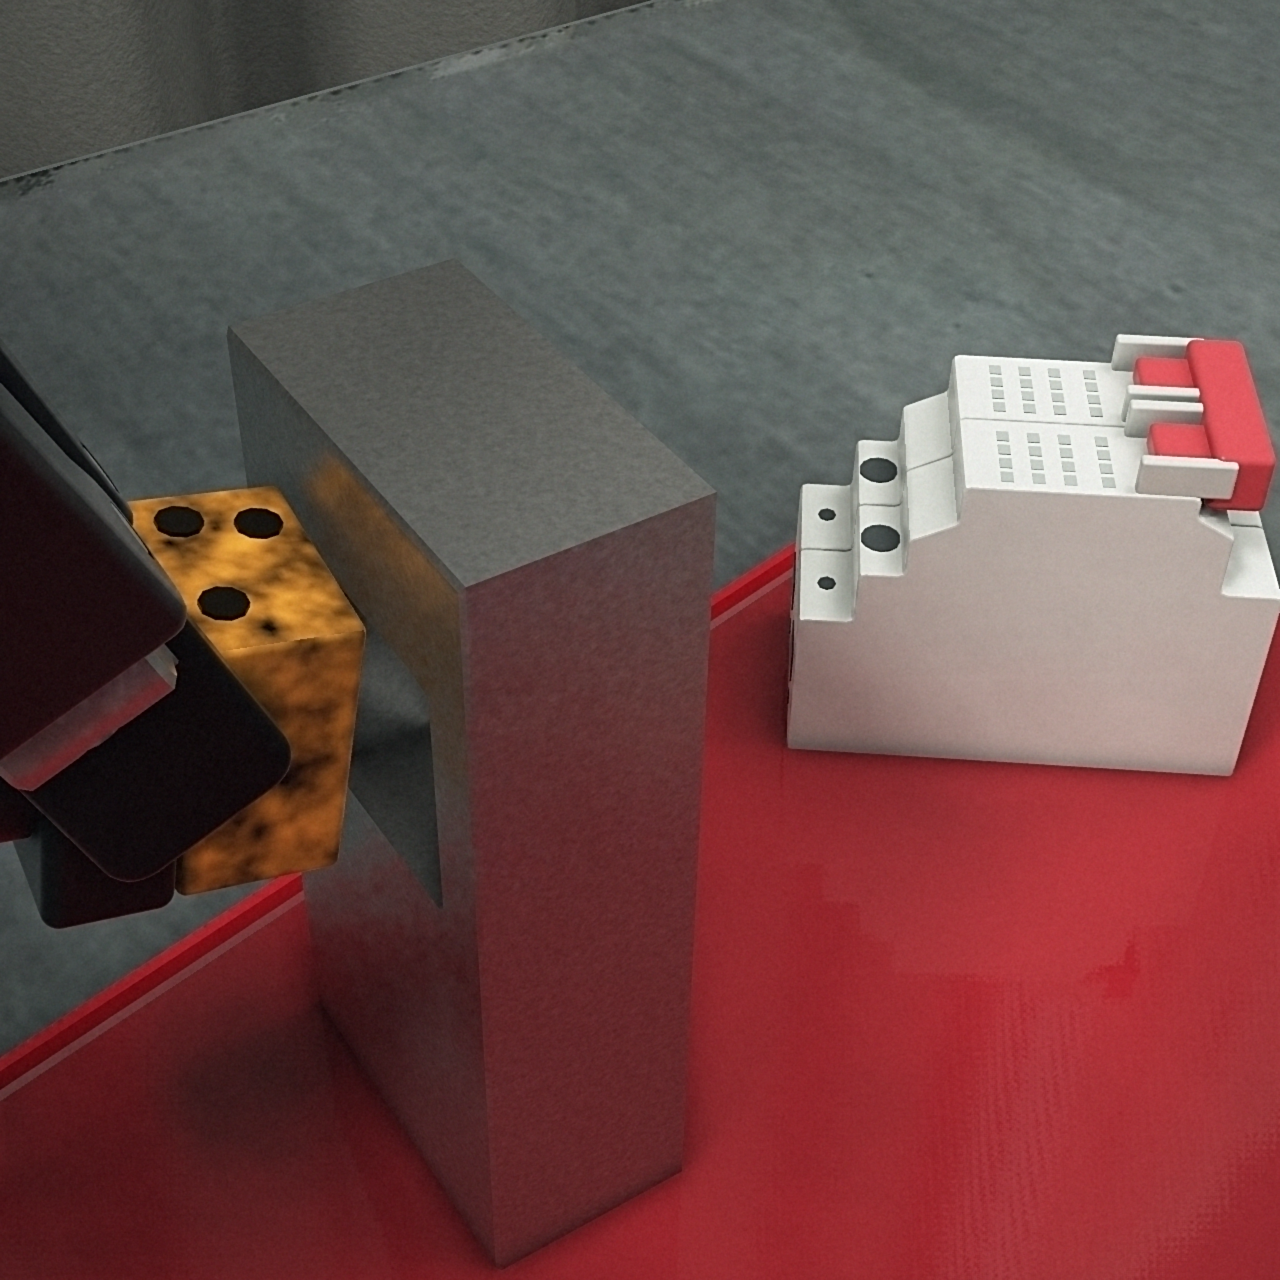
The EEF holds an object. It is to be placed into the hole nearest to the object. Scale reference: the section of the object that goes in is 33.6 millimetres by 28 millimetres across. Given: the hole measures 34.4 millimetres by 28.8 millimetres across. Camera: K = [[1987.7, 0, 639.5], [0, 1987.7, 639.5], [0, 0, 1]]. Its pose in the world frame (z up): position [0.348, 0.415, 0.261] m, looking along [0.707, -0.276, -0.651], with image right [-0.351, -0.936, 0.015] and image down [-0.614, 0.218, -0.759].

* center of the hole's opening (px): [375, 731]
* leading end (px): [309, 674]
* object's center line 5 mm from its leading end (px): [266, 681]
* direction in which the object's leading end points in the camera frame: [0.87, -0.14, 0.47]
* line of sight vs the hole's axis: 73.1 deg
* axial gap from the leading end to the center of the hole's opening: 5.7 mm
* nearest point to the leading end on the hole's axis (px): [329, 750]
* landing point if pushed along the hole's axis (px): [356, 656]

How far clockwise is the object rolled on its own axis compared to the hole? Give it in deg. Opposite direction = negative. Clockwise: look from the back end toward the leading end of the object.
+0.4

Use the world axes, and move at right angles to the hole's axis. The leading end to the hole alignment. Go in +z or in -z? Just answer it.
-z

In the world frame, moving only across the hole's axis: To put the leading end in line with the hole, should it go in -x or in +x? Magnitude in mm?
-x, 3.1 mm

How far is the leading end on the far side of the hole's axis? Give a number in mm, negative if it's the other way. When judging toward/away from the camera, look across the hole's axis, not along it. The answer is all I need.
-4.0

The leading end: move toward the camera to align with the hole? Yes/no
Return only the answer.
no

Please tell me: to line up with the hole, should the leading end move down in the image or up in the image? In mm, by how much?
down, 8.6 mm

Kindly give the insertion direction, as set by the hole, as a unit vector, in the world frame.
[0.21, -0.98, 0.00]

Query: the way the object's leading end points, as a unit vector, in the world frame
[0.11, -0.98, -0.18]

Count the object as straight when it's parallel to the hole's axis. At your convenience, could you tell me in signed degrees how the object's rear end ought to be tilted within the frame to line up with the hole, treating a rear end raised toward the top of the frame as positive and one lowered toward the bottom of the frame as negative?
-11.6°

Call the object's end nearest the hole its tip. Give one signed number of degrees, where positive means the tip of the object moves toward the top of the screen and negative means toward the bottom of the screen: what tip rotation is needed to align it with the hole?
11.6

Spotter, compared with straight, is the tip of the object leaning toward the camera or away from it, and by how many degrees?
Away from the camera, 3.3°

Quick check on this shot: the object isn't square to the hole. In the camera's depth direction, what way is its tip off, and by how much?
Away from the camera, 3.3°
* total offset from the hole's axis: 9.5 mm
